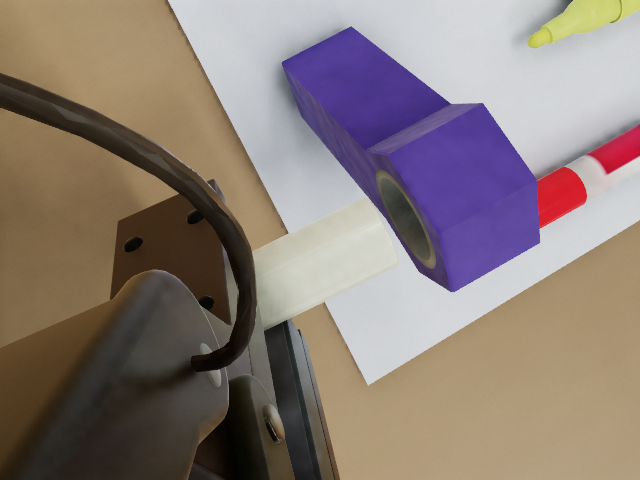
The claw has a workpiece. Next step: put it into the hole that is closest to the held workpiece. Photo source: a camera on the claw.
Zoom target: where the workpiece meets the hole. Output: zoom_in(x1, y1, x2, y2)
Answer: zoom_in(200, 0, 570, 370)
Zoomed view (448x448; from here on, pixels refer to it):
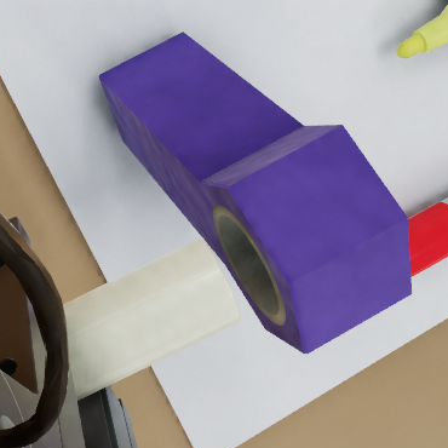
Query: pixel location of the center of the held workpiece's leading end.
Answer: x=220, y=279
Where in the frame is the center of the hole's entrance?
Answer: x=247, y=265
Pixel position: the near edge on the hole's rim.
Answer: x=260, y=258
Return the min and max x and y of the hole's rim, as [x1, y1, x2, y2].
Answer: [218, 214, 278, 315]
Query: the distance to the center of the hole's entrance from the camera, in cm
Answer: 15.1 cm
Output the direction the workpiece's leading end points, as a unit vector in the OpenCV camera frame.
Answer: [0.90, -0.44, 0.04]
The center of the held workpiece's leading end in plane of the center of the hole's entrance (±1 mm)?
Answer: no
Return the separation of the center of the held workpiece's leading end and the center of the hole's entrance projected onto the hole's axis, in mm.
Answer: 8.6
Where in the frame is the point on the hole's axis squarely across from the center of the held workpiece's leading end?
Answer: x=207, y=287
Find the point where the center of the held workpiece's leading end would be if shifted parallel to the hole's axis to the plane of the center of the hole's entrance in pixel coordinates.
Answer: x=265, y=254
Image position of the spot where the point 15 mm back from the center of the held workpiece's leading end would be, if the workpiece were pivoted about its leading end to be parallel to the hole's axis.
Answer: x=141, y=323
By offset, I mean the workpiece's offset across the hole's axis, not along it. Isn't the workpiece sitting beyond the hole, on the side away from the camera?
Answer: No
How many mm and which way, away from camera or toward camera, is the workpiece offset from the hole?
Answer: 14.2 mm toward the camera.
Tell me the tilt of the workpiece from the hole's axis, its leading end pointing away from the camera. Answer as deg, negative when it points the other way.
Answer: -4.0
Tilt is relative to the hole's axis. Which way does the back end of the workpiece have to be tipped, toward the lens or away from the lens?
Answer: Toward the lens
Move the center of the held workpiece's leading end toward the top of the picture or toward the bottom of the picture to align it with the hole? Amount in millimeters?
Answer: 0.2 mm down
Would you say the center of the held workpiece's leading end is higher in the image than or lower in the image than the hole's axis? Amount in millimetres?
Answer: 0.2 mm higher
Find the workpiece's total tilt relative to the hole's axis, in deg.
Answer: 5.1
